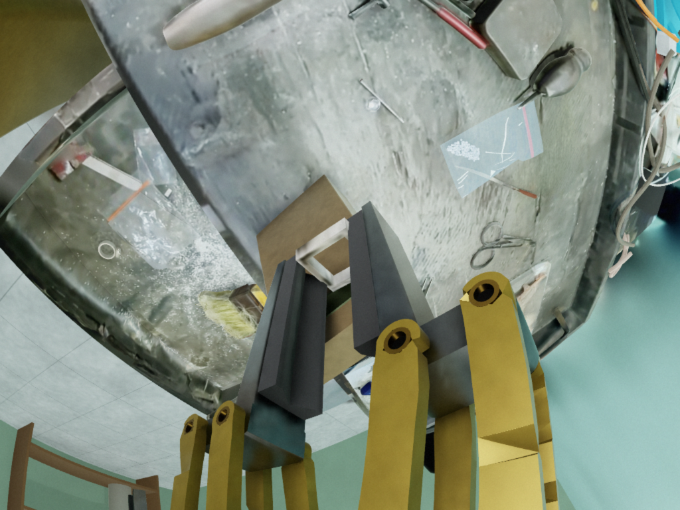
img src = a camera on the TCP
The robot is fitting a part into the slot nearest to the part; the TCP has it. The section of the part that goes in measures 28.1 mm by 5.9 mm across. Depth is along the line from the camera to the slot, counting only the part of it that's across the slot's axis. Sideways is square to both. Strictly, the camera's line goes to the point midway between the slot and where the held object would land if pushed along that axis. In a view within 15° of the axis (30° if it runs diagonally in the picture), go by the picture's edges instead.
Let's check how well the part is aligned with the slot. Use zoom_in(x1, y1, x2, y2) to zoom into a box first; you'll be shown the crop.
zoom_in(260, 150, 460, 350)
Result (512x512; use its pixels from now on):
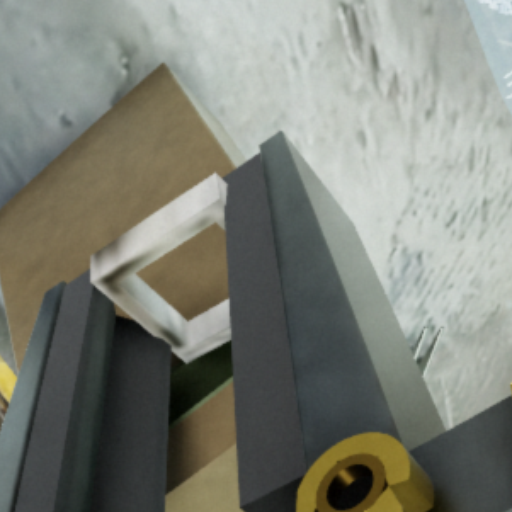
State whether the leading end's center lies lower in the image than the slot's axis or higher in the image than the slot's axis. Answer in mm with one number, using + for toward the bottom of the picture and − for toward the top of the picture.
-14
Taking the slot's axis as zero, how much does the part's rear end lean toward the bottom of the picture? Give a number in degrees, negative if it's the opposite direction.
+1
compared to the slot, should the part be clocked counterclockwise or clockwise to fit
counterclockwise
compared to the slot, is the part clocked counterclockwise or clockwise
clockwise
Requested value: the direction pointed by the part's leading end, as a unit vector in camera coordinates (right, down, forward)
[0.60, 0.51, 0.62]
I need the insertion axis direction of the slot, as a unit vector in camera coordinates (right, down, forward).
[0.58, 0.51, 0.63]
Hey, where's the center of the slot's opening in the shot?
[198, 376]
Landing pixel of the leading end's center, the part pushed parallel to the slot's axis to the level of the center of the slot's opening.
[248, 318]
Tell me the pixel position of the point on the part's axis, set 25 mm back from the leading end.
[157, 242]
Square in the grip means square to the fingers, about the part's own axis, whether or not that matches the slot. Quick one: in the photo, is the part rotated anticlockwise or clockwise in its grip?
It's rotated clockwise in its grip.
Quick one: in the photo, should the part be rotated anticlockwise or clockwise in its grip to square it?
It should be rotated anticlockwise in its grip.
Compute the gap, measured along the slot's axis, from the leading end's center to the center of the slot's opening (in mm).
0 mm
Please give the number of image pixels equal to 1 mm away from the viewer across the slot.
3.9
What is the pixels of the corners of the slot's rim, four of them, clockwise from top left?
[126, 409], [258, 303], [279, 339], [139, 448]
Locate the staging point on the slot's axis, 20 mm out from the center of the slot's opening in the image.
[126, 323]
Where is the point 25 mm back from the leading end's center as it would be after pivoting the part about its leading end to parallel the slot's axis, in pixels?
[160, 241]
